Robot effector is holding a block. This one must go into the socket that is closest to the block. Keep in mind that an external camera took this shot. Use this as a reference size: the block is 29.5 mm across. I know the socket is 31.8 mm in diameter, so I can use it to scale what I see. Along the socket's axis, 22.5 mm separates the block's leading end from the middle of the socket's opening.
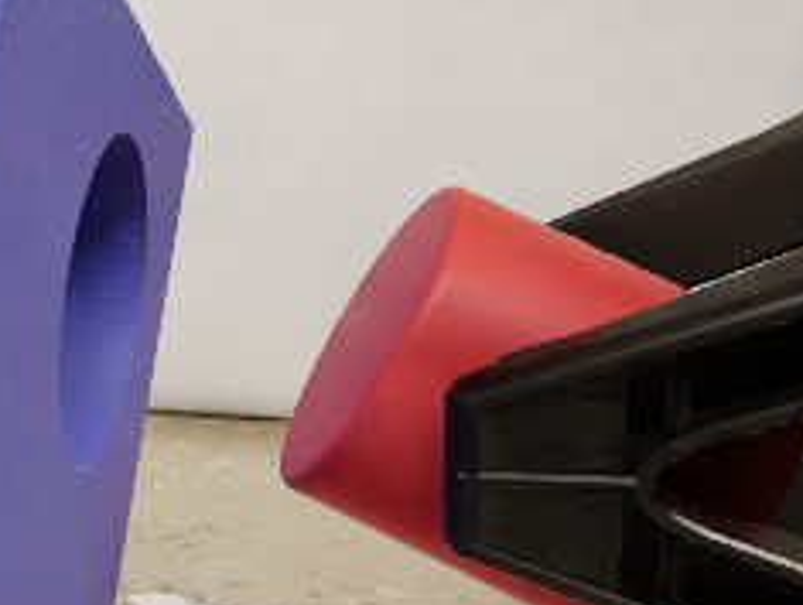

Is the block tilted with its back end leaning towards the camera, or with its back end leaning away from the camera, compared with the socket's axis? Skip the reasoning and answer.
away
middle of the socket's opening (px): (106, 303)
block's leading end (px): (361, 335)
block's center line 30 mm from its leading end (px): (693, 493)
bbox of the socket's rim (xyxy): [58, 132, 147, 470]
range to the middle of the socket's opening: 15.9 cm
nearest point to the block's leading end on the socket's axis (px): (362, 331)
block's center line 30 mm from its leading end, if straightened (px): (766, 378)
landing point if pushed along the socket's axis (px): (104, 307)
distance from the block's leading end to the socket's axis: 0.5 mm
